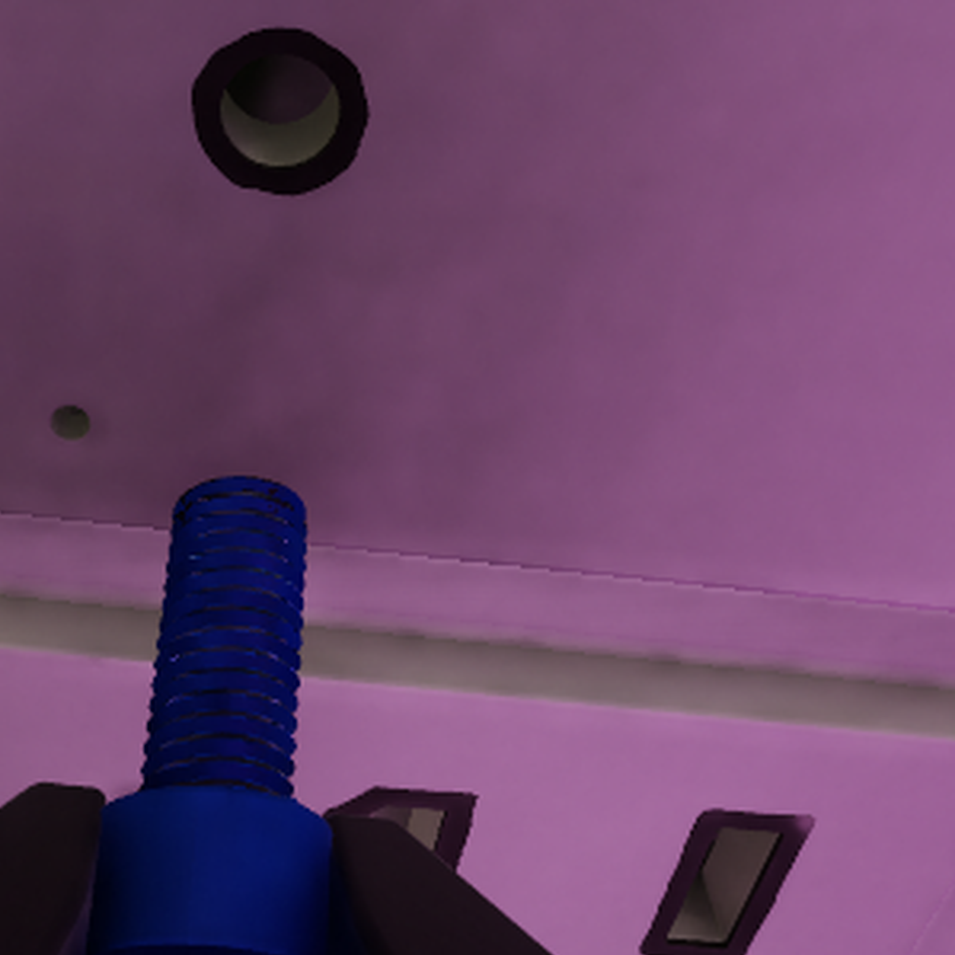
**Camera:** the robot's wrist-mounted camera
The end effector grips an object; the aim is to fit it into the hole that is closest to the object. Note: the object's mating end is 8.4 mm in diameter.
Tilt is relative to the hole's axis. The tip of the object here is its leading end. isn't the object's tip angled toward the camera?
yes
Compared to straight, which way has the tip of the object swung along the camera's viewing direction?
Toward the camera
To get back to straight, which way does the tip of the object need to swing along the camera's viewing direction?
Away from the camera
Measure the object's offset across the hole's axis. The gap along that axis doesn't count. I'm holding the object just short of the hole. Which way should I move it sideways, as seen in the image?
Right.
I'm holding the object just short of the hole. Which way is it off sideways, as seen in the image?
Left.
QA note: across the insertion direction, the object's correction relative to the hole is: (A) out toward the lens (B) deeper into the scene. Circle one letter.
A
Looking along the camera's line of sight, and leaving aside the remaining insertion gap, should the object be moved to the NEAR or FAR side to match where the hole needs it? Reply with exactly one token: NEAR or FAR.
NEAR
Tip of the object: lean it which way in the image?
Left
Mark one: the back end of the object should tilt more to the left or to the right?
right
